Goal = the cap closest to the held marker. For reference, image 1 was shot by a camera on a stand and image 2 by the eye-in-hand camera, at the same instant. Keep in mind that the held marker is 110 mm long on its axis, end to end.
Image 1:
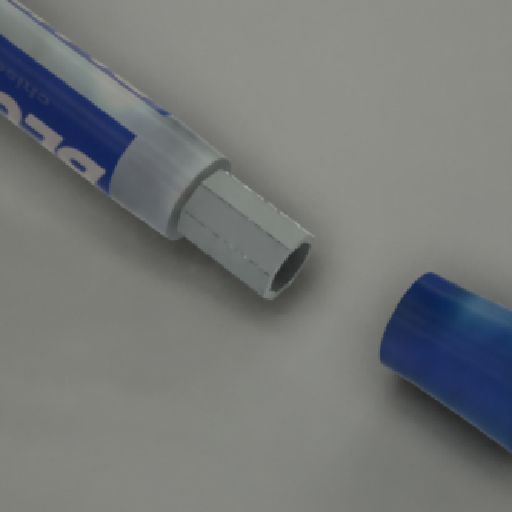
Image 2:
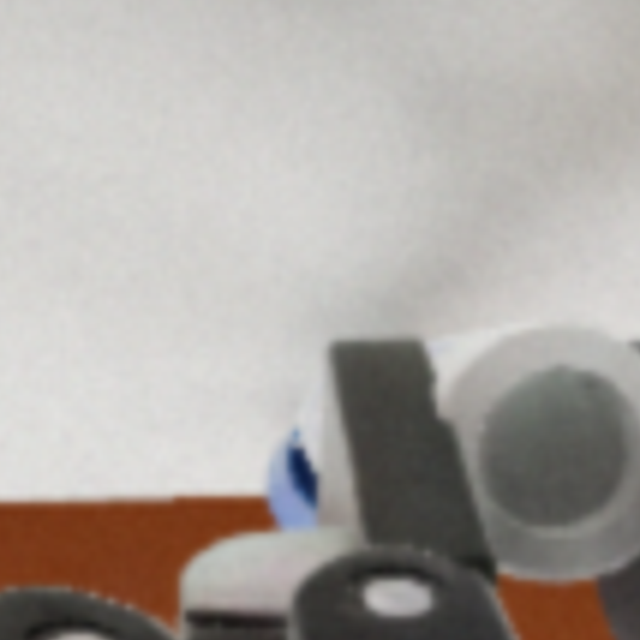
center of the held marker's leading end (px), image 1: (290, 267)
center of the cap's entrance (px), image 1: (409, 319)
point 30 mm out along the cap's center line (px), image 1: (250, 230)
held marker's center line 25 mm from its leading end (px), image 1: (170, 177)
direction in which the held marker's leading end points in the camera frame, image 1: [0.76, 0.55, -0.35]
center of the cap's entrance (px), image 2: (349, 460)
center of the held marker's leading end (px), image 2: (351, 422)
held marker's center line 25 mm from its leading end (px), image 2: (382, 427)
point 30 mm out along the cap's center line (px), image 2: (372, 422)
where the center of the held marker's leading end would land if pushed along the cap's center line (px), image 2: (337, 449)
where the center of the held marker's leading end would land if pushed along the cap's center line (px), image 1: (403, 331)

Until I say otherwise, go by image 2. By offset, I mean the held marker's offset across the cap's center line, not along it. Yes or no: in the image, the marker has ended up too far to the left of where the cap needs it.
Yes

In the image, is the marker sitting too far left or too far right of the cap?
Left

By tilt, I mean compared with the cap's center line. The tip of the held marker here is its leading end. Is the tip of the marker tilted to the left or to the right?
The tip is tilted to the left.

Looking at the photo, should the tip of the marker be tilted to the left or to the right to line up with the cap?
To the right.

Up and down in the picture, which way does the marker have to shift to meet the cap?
Down

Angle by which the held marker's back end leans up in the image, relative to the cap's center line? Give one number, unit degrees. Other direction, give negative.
-10

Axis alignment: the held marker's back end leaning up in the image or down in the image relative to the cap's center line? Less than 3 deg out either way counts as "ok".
down

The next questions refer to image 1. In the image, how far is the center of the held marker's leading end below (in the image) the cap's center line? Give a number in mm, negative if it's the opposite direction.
2.0

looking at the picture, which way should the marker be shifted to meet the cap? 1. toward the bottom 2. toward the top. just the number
2

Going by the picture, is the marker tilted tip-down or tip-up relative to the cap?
tip-down

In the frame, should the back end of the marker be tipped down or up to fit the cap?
down

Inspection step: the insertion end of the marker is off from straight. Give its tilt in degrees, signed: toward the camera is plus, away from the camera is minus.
-8°

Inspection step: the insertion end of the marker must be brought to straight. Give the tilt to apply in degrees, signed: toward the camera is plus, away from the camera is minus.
8°
